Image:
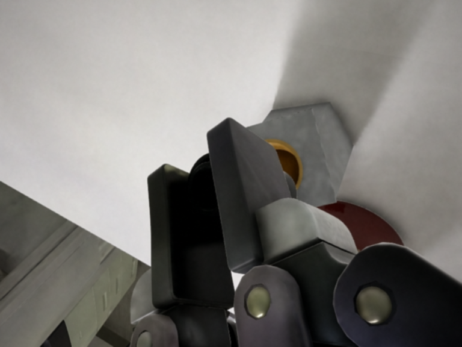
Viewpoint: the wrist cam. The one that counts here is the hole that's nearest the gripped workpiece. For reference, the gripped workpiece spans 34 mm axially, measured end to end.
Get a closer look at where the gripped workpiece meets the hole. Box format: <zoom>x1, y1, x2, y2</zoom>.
<zoom>170, 120, 350, 300</zoom>
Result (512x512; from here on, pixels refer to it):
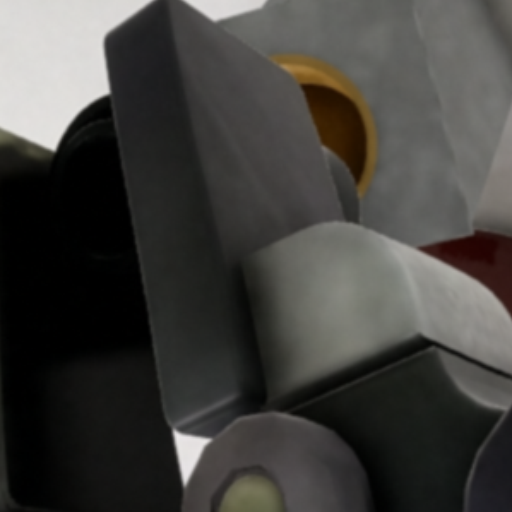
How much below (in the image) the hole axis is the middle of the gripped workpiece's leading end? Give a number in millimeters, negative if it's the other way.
+10
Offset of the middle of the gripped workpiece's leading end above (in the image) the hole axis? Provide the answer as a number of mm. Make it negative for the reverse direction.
-10
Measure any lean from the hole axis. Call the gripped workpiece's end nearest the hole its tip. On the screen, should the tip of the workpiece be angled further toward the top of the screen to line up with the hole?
Yes
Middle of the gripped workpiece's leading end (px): (299, 212)
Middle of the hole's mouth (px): (286, 145)
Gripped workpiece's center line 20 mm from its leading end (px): (194, 202)
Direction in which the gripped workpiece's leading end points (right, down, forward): [0.62, 0.09, 0.78]
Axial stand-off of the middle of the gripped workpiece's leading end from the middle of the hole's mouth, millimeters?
Can't tell exactly when looking along the axis: probably 11 to 26 mm. A look from the side would help.
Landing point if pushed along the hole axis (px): (321, 214)
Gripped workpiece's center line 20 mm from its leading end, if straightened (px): (269, 209)
